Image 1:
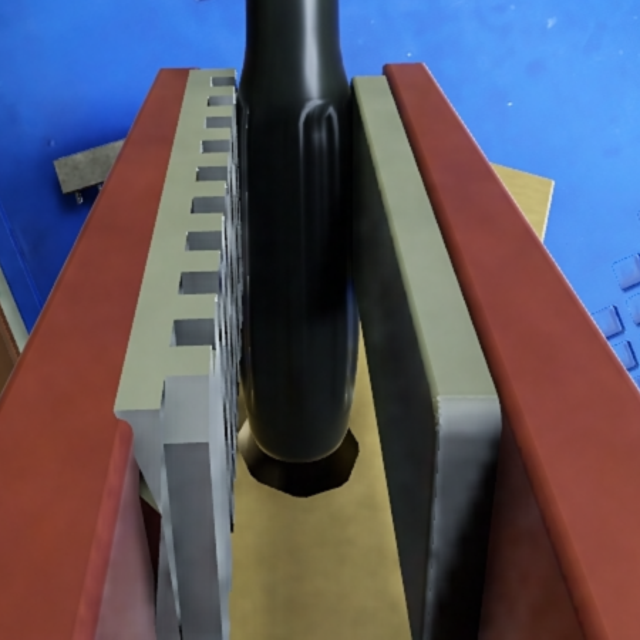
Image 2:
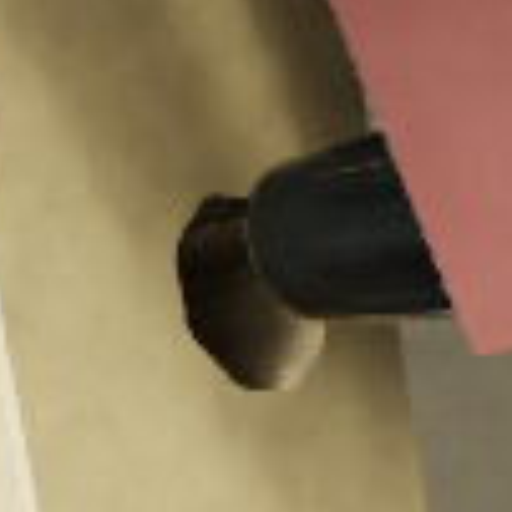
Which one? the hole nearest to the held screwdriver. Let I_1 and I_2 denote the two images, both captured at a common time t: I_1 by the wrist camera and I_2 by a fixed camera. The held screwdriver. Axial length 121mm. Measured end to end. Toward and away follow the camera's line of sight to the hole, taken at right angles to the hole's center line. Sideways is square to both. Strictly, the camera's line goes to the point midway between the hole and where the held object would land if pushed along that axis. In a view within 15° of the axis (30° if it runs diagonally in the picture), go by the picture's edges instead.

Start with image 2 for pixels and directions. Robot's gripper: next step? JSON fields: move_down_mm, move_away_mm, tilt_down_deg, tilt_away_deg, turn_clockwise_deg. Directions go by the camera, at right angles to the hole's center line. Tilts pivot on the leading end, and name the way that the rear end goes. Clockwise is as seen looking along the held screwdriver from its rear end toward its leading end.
{"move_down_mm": 2.5, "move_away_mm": 0.0, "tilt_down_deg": -6, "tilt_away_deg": -8, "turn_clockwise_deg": 0}
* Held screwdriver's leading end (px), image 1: (299,437)
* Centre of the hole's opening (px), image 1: (298,443)
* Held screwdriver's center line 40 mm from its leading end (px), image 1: (293,53)
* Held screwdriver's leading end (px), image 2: (278,245)
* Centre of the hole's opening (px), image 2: (252,294)
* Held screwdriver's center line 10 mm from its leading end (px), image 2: (409,225)
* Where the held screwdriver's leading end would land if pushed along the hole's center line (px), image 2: (240,255)
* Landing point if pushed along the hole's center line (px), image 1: (295,462)
